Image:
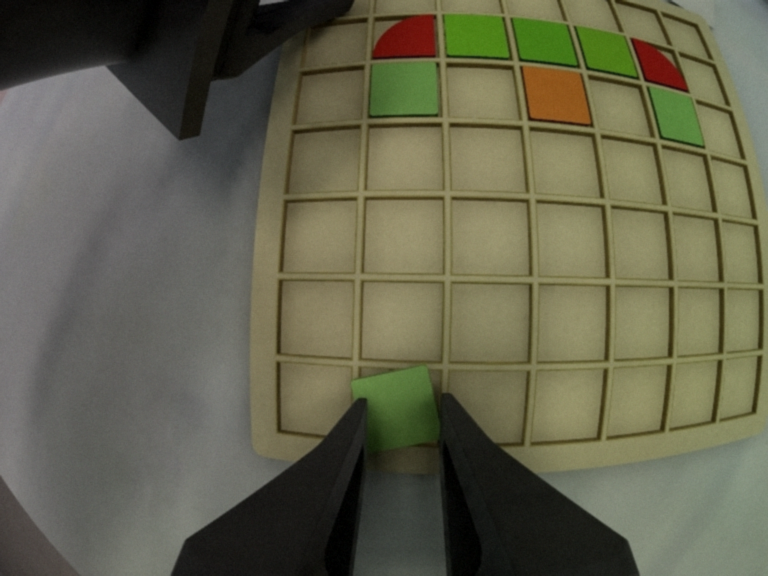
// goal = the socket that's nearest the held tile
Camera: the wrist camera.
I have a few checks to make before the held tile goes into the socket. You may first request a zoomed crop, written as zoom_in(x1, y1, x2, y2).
zoom_in(320, 330, 460, 470)
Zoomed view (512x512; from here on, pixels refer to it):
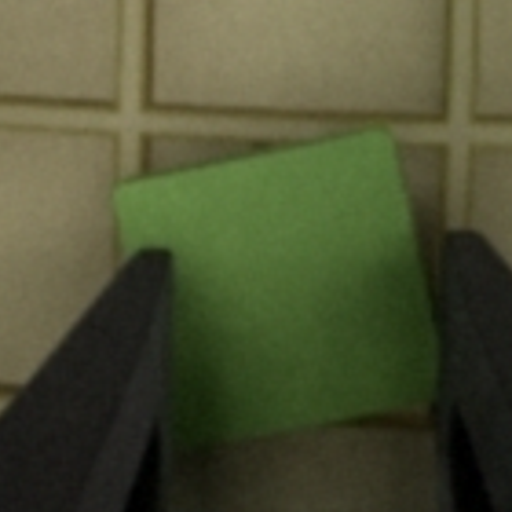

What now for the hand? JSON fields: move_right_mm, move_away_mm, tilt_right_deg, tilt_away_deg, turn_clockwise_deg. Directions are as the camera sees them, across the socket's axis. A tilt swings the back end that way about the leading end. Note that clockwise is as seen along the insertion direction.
{"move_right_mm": 0.4, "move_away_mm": 0.2, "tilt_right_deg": 0, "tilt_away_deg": 1, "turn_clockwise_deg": 15}

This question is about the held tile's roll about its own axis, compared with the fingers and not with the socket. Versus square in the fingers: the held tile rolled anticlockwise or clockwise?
Anticlockwise

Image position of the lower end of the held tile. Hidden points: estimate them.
(283,284)

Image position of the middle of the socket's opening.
(287,285)

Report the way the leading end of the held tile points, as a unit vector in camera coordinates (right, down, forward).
[0.11, 0.09, 0.99]

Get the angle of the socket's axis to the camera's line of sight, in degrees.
15°

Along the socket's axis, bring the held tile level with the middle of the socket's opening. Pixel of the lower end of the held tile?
(284,282)
